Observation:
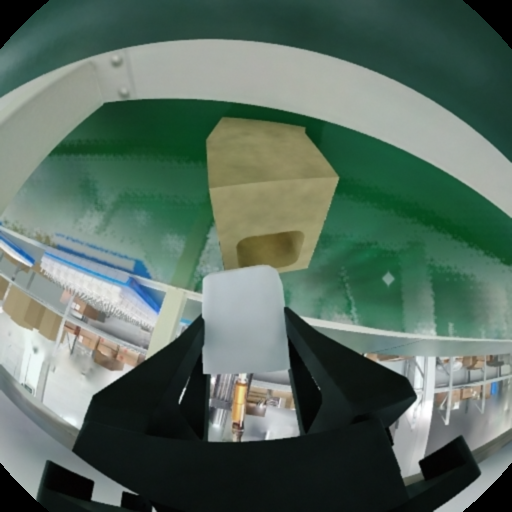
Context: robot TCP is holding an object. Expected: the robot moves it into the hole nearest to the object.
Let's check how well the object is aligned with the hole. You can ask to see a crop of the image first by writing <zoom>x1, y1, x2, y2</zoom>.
<zoom>130, 180, 360, 410</zoom>
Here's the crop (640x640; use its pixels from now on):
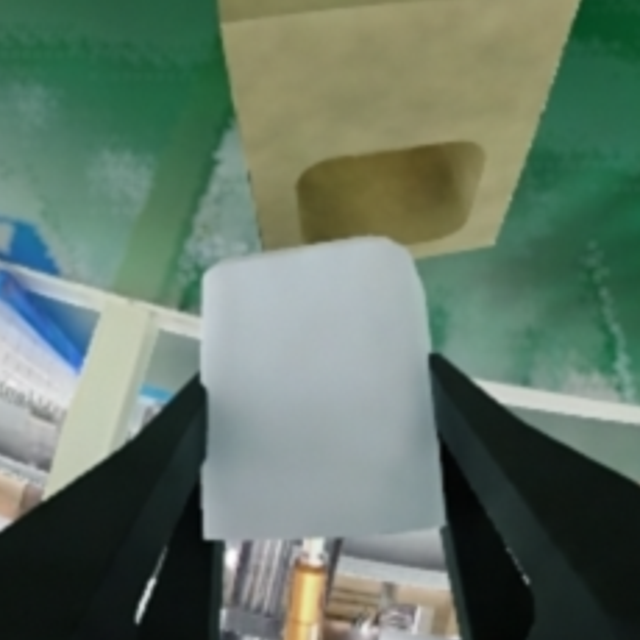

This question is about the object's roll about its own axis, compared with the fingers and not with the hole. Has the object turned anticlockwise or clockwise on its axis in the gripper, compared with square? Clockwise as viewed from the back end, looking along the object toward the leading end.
Anticlockwise

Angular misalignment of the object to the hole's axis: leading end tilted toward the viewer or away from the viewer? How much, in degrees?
5 degrees toward

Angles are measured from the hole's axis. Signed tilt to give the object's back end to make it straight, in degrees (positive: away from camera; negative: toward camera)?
-5°

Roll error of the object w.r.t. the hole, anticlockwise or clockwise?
Anticlockwise

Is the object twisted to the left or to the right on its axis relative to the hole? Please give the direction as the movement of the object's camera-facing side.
Left

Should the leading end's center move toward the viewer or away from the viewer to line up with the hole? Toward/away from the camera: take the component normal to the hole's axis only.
Away

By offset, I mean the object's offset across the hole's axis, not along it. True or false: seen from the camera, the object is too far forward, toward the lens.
True

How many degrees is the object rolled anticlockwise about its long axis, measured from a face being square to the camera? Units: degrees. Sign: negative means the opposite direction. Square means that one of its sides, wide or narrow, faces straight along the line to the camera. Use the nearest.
15

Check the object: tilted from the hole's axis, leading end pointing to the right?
Yes
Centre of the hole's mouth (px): [390, 204]
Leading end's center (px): [319, 279]
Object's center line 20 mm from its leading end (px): [324, 382]
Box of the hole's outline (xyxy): [296, 141, 486, 256]
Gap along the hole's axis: 16 mm
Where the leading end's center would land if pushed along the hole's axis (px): [306, 209]
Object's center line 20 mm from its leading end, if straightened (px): [338, 377]
